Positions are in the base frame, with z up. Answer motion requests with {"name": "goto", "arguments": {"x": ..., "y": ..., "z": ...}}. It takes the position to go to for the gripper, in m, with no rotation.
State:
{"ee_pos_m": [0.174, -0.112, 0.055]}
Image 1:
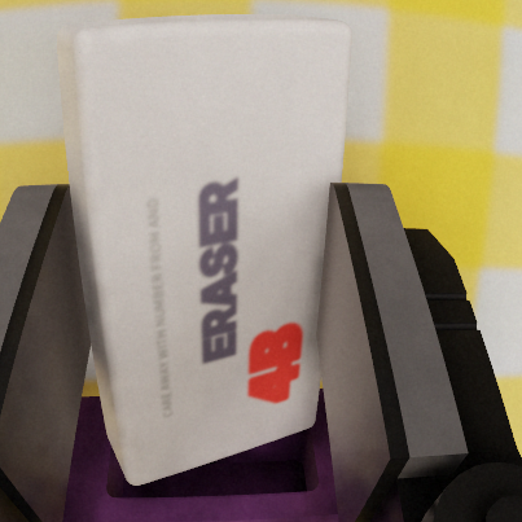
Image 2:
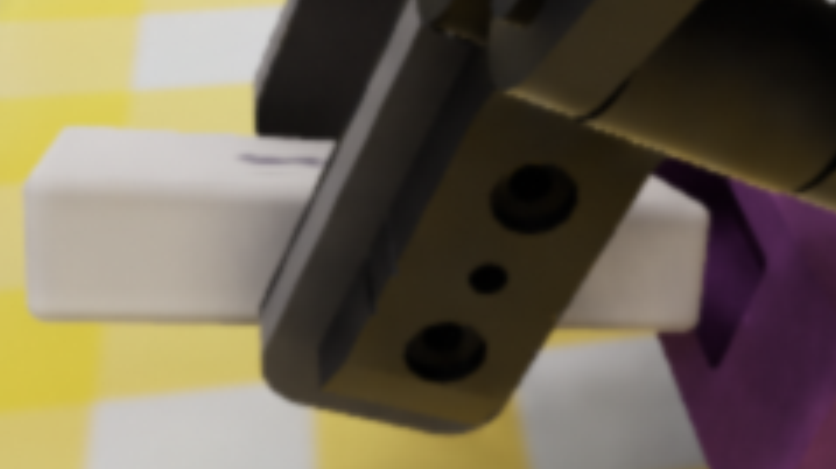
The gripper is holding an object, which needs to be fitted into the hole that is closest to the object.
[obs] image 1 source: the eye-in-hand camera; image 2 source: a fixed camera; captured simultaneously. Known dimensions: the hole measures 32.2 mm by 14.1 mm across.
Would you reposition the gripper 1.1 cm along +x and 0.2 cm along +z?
{"name": "goto", "arguments": {"x": 0.185, "y": -0.112, "z": 0.057}}
